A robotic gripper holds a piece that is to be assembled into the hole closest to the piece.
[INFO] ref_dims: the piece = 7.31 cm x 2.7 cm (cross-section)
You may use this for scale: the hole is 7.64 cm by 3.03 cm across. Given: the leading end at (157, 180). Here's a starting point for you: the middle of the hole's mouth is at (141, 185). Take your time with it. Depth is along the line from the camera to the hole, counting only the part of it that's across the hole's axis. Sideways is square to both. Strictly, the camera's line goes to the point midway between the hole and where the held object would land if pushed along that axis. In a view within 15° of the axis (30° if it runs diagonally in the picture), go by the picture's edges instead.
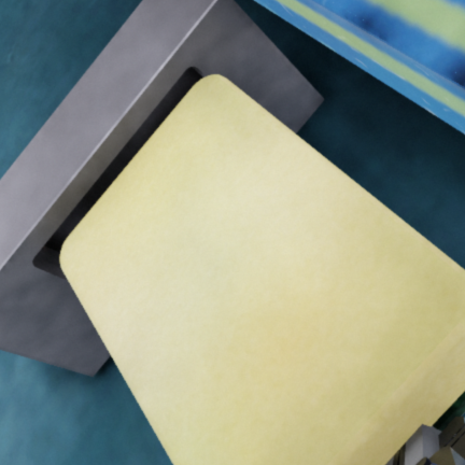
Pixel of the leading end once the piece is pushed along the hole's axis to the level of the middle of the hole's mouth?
(151, 174)

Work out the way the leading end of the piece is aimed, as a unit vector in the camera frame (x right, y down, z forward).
[-0.47, -0.52, 0.72]

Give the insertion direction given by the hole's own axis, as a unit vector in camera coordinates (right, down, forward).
[-0.54, -0.53, 0.65]

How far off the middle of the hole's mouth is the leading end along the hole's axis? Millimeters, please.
3.6 mm

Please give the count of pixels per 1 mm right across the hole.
3.3

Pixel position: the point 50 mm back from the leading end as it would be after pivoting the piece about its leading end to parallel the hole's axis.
(252, 277)

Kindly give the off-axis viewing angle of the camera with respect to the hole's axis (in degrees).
44 deg

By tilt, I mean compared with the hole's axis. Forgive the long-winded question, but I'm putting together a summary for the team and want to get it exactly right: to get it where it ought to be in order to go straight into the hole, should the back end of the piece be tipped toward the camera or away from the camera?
Away

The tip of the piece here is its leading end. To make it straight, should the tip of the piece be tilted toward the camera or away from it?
The tip should be tilted 5° toward the camera.

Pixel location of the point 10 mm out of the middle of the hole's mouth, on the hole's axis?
(157, 202)

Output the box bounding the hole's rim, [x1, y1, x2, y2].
[28, 62, 245, 292]

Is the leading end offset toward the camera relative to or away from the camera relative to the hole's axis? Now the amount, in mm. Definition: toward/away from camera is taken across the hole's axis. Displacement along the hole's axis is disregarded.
toward, 0.3 mm

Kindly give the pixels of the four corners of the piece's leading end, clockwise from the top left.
(200, 72), (253, 118), (118, 276), (57, 245)
